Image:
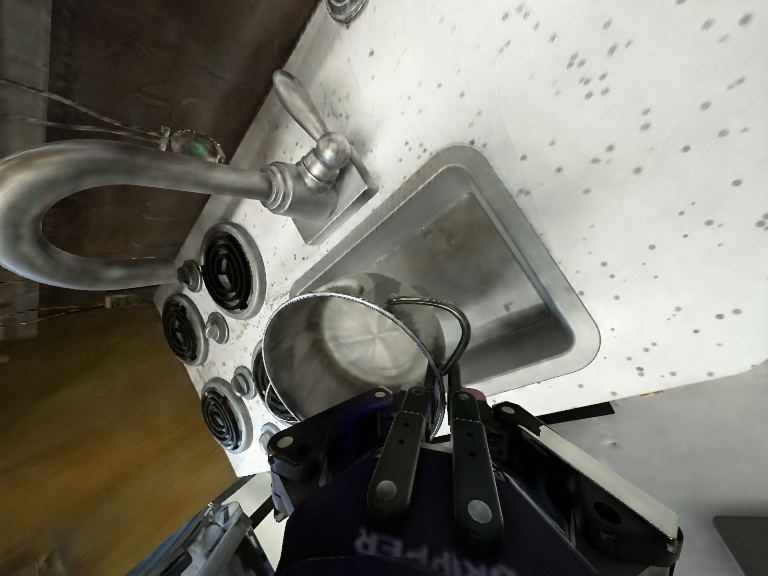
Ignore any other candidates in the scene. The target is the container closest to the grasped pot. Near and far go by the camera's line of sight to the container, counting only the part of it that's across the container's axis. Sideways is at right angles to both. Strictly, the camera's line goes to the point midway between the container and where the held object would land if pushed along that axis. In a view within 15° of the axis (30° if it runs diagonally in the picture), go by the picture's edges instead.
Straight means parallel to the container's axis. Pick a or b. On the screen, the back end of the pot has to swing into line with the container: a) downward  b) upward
b
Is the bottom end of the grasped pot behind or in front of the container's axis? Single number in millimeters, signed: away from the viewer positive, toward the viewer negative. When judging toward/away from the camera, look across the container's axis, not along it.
12
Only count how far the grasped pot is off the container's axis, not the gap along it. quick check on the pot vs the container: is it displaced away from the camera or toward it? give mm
away from the camera, 12 mm
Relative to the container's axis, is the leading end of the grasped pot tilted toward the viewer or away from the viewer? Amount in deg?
away, 1°
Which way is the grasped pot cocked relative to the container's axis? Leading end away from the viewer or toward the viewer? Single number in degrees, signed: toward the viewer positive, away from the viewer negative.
-1
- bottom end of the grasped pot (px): x=377, y=335
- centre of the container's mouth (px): x=398, y=315
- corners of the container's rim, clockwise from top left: x=293, y=297, x=458, y=156, x=584, y=347, x=360, y=419
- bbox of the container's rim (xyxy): [293, 156, 584, 419]
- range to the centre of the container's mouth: 23.9 cm
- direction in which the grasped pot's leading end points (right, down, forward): [0.33, -0.36, 0.87]
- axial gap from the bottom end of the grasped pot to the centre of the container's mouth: 28 mm
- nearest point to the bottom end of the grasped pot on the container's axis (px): x=384, y=325
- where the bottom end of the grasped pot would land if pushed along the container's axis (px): x=392, y=324
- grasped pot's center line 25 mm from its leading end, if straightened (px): x=360, y=346
